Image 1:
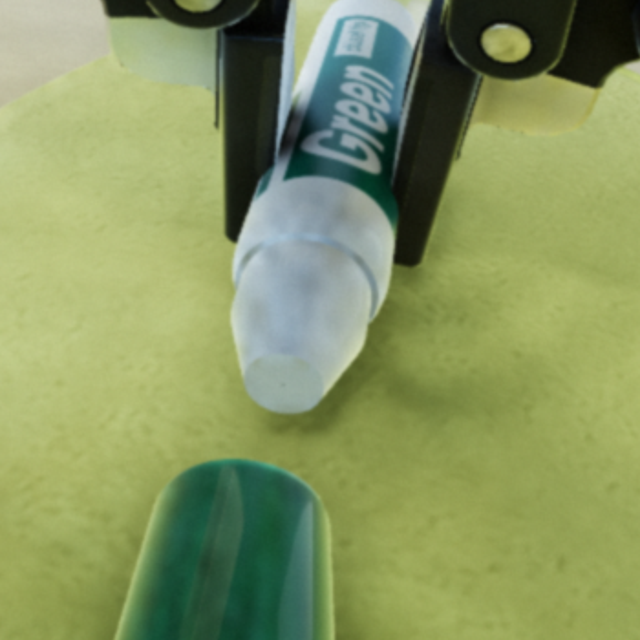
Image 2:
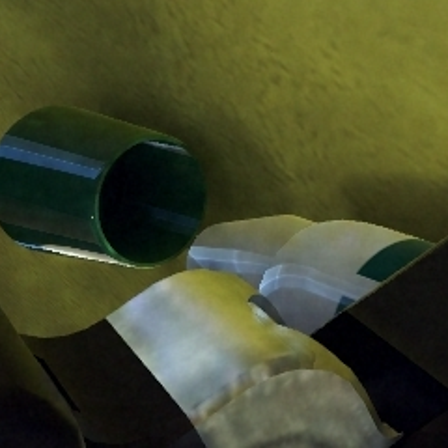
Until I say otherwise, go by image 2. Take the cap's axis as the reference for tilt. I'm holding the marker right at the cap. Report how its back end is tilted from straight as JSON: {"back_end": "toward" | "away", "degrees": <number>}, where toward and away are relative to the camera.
{"back_end": "away", "degrees": 3}

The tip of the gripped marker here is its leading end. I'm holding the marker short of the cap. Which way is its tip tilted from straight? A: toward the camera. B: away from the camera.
A

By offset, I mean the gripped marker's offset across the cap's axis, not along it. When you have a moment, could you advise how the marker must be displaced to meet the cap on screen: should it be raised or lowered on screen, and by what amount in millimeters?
Raised, 4.5 mm

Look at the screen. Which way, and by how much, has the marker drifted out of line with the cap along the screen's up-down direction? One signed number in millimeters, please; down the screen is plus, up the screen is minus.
+4.5 mm

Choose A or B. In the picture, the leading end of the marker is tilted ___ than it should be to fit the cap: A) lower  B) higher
B

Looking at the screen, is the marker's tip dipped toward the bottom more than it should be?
No
